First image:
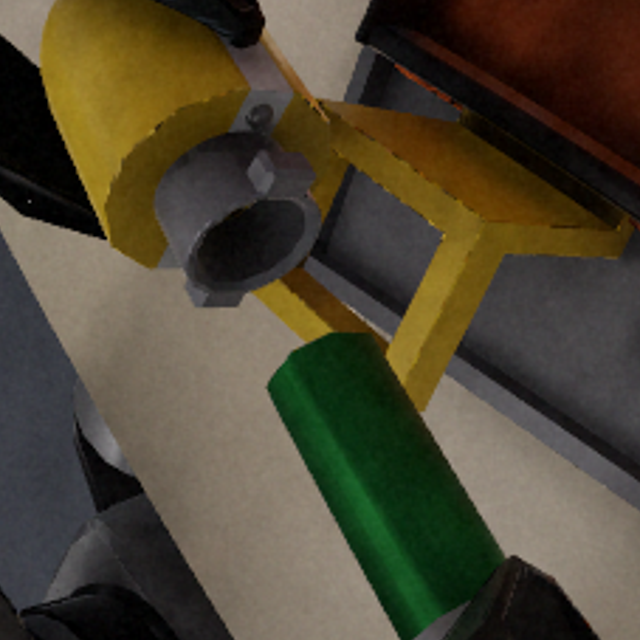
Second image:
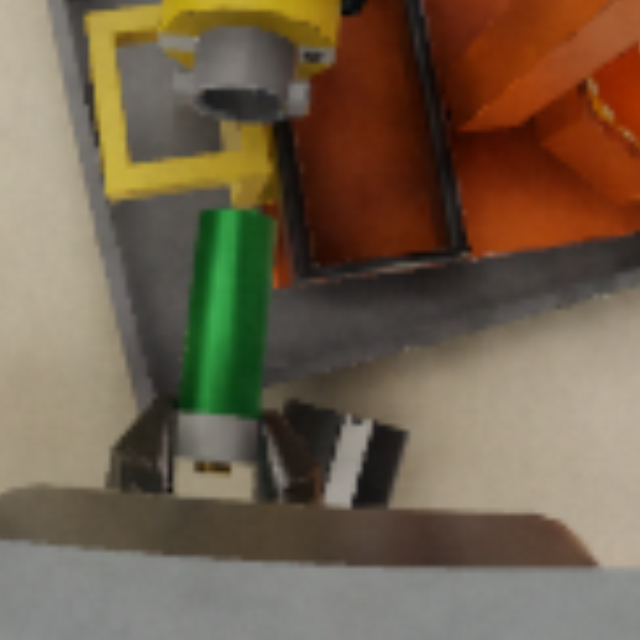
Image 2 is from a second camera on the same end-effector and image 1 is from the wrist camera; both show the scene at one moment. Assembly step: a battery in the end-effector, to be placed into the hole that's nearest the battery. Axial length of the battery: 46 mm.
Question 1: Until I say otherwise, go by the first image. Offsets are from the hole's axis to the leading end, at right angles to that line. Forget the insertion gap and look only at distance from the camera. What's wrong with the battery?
Too close to the camera.
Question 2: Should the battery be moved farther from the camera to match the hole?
Yes
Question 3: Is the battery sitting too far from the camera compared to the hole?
No
